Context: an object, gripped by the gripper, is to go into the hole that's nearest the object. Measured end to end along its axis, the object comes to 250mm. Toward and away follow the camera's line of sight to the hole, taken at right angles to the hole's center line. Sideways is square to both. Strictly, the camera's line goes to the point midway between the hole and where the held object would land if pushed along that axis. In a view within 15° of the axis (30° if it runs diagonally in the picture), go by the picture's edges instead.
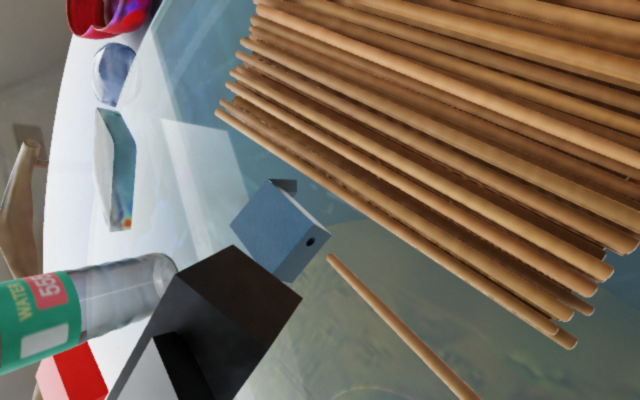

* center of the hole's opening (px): (310, 241)
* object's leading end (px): (329, 255)
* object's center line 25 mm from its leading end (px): (359, 286)
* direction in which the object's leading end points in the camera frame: [-0.64, -0.57, 0.51]
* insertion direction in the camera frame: [-0.61, -0.51, 0.60]
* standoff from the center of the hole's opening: 13.8 mm
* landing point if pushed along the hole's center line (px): (314, 241)
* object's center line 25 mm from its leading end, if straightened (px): (358, 285)
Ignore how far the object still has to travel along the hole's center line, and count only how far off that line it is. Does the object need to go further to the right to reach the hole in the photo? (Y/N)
N
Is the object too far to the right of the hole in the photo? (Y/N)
Y
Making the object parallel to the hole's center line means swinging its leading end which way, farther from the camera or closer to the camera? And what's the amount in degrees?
6.5° farther
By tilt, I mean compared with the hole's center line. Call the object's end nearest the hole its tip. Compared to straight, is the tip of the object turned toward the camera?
Yes
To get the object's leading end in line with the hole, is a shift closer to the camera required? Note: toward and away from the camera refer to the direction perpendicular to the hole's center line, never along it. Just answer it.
yes
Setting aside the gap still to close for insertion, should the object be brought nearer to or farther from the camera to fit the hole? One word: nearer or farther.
nearer
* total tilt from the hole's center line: 6.5°
